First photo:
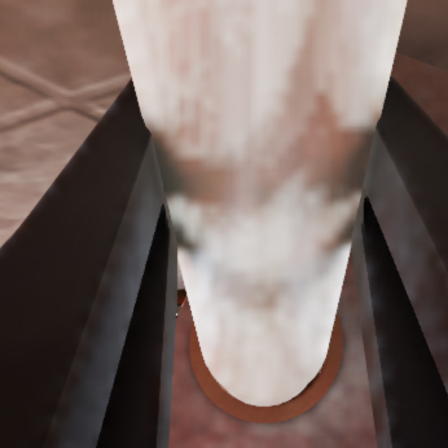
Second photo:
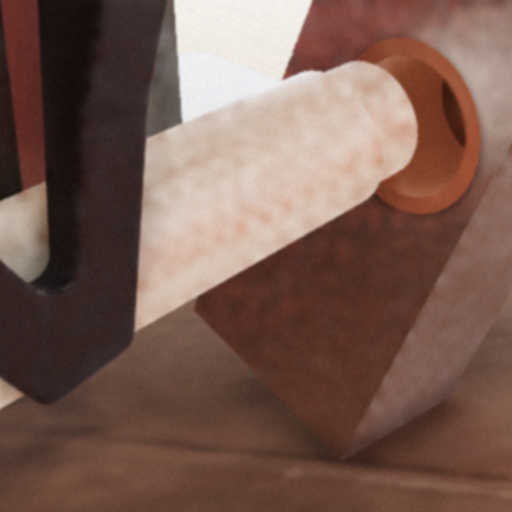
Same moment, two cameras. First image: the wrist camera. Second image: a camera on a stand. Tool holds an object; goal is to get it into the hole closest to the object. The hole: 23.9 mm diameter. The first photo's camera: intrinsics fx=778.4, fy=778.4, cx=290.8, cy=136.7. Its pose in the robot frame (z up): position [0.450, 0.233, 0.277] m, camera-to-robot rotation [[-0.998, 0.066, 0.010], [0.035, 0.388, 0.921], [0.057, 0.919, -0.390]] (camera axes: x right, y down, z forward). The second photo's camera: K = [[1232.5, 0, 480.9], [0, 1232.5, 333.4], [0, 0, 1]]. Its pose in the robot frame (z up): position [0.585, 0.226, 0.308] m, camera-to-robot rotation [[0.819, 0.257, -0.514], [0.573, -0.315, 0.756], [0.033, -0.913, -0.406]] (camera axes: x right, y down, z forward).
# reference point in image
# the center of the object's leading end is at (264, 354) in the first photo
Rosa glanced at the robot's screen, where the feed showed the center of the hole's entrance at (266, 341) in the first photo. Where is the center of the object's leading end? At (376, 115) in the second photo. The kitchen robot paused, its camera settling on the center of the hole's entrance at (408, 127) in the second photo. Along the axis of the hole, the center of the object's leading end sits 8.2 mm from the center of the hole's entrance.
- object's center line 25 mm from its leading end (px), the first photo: (264, 304)
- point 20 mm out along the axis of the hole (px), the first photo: (258, 324)
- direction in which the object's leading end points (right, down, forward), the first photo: [-0.03, 0.55, 0.84]
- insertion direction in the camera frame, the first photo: [0.03, 0.39, 0.92]
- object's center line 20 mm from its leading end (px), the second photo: (287, 160)
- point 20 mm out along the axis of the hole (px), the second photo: (328, 151)
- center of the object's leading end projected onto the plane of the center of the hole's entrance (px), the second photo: (407, 107)
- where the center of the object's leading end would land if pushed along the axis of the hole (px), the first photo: (267, 360)

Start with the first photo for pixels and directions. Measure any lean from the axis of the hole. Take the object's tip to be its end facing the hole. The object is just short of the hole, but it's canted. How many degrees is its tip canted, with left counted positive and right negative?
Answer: +3°

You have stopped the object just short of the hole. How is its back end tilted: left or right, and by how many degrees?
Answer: Right, 3°

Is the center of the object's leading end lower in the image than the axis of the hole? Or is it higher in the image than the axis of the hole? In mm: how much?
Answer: 3.5 mm lower

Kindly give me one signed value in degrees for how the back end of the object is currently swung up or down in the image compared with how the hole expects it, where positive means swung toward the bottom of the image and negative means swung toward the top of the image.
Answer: -10°

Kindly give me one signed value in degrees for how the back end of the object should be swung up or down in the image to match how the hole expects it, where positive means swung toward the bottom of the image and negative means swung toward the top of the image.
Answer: +10°

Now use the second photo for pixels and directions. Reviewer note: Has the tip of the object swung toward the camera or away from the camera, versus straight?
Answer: The tip has swung 7° toward the camera.
